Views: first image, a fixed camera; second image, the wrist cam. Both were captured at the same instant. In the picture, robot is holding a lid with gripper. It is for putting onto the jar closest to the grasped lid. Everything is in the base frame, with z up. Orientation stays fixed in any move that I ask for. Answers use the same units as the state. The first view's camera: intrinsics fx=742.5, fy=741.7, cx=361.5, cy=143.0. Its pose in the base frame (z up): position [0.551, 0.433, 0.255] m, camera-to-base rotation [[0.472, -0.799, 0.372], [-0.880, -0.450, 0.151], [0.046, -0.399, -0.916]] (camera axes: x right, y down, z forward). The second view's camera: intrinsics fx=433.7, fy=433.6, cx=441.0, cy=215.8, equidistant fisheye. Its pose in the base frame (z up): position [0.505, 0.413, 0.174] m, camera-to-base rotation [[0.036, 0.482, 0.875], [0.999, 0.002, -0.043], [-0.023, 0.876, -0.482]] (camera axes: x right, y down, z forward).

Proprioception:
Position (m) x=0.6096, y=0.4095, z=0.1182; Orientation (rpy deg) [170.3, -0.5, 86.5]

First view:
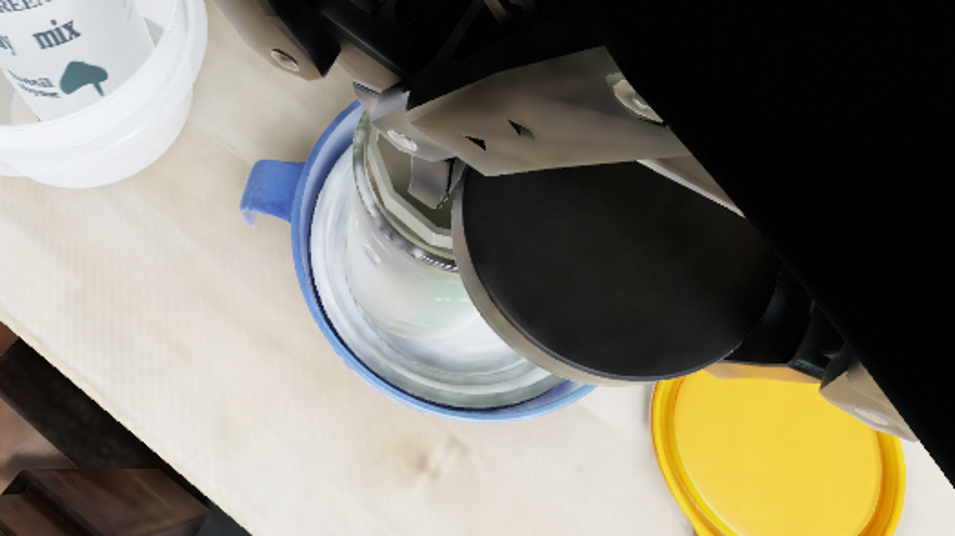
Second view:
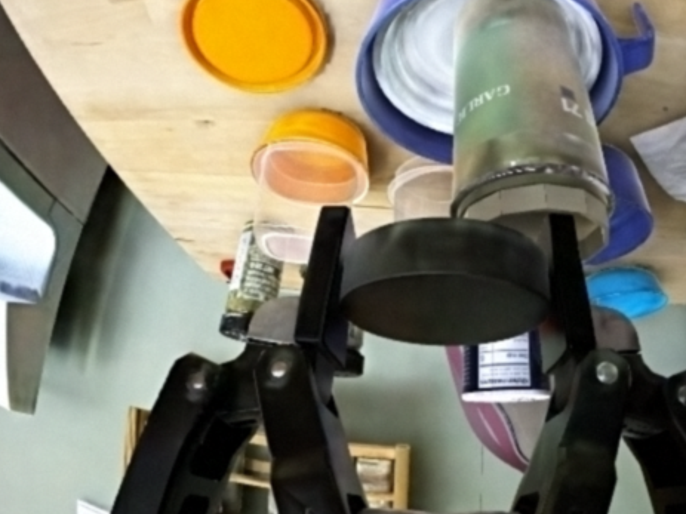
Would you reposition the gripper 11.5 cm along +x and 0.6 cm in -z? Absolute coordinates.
x=0.7246, y=0.4095, z=0.1122
